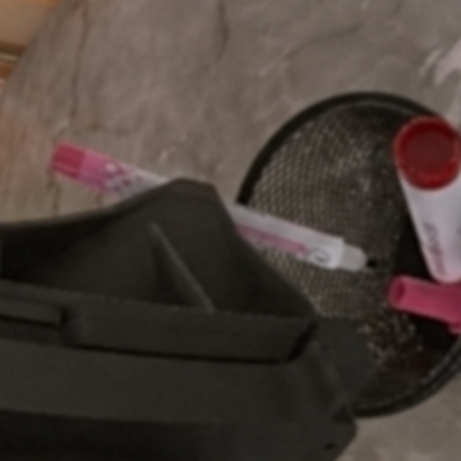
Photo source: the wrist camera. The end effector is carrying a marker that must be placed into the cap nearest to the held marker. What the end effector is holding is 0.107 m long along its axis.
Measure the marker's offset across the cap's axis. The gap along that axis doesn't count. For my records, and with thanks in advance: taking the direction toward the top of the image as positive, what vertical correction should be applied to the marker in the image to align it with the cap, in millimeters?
-7 mm

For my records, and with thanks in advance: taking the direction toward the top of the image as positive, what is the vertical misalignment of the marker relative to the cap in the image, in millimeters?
+7 mm

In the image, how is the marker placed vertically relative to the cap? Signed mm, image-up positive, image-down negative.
+7 mm

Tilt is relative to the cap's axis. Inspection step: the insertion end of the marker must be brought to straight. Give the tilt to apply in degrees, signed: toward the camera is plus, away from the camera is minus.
-2°
